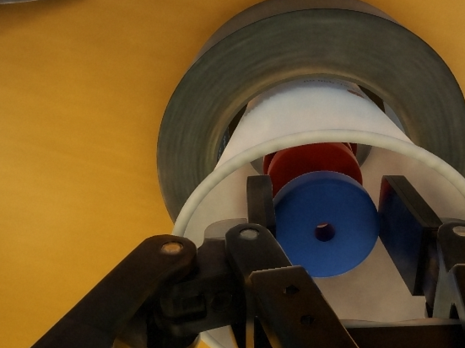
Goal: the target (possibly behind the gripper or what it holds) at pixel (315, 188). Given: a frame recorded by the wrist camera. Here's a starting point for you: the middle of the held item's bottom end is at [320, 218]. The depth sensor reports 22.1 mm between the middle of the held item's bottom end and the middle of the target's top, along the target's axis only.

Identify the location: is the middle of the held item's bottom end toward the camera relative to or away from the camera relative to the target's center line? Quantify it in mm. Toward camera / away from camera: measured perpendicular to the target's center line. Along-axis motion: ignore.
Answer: toward, 0.5 mm
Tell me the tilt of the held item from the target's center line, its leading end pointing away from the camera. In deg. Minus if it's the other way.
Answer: 4
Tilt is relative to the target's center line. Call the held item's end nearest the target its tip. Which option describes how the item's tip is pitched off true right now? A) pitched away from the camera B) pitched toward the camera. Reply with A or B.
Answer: A
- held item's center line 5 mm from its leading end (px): [322, 225]
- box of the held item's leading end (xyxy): [267, 169, 372, 263]
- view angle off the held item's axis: 29 degrees
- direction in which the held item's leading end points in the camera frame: [-0.03, -0.35, 0.94]
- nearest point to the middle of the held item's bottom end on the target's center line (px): [319, 219]
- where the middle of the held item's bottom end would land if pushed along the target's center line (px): [315, 186]
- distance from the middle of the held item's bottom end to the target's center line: 0.5 mm
